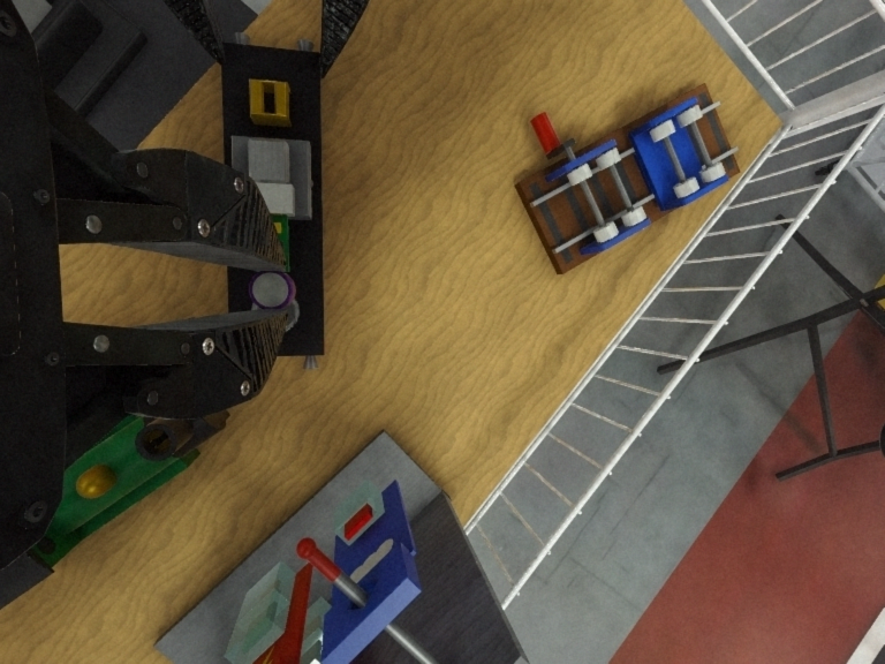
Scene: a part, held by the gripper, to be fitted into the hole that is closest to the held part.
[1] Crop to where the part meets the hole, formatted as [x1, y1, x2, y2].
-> [230, 230, 370, 370]
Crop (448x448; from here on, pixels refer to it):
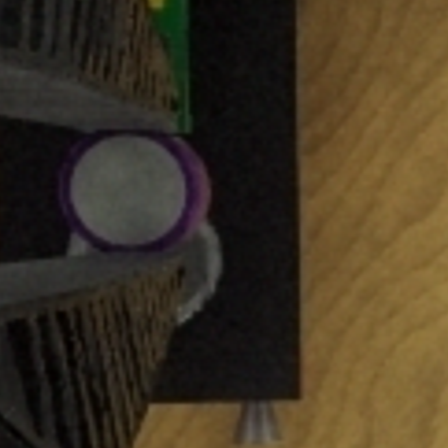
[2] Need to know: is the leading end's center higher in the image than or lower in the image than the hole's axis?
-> Higher
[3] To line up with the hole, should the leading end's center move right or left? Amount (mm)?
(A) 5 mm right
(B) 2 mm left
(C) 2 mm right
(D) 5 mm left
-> D
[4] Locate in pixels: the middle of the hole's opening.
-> x=143, y=260
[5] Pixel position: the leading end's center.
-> x=143, y=191
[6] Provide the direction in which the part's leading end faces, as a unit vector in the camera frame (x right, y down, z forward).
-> [-0.16, -0.08, 0.98]
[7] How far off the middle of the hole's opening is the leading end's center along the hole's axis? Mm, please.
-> Hard to tell from nearly end-on: probably 11 to 38 mm. A look from the side would help.
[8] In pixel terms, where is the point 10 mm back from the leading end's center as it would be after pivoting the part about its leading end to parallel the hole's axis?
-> x=132, y=190
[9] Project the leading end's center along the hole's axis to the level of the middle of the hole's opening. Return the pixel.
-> x=174, y=194
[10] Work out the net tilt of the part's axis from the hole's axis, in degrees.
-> 2.3°
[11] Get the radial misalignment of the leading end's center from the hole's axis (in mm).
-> 12 mm
